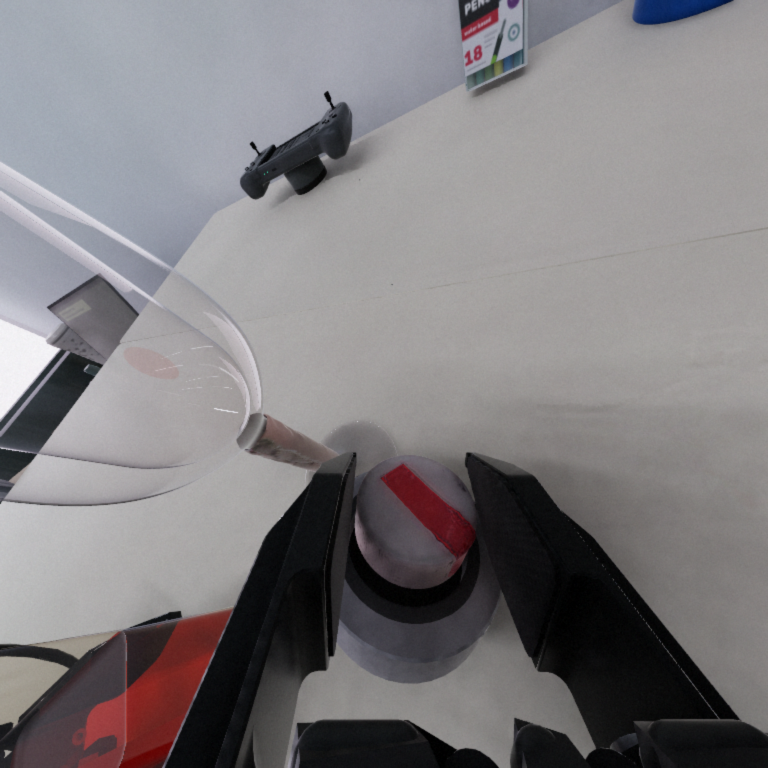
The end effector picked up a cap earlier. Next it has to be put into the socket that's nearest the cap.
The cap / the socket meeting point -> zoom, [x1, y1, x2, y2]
[310, 440, 550, 680]
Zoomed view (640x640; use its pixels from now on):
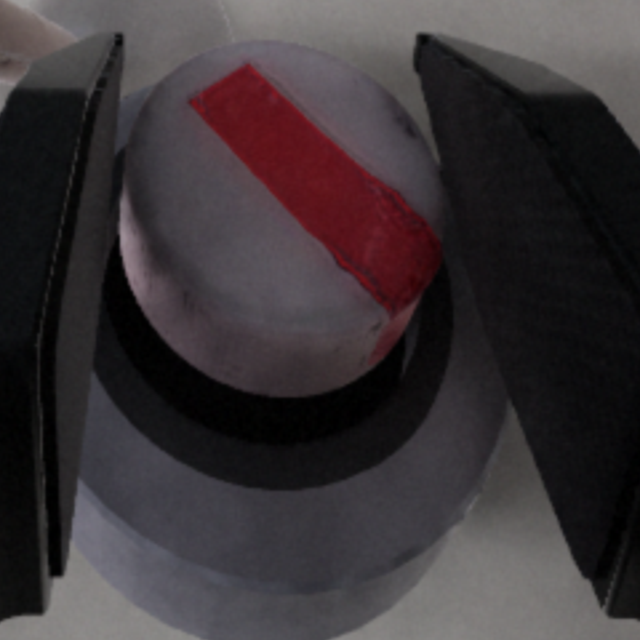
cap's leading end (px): (268, 223)
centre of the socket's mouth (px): (260, 254)
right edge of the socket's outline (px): (422, 302)
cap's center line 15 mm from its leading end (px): (285, 156)
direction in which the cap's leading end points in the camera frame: [-0.08, 0.82, 0.57]
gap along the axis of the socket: 4.6 mm
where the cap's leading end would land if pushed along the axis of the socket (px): (264, 243)
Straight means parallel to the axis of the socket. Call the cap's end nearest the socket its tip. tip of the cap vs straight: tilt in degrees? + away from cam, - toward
+3°
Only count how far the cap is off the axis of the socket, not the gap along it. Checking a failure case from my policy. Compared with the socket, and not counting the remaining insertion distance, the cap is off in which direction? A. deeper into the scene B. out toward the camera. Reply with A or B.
A
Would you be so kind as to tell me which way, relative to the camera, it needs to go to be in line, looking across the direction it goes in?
Toward the camera
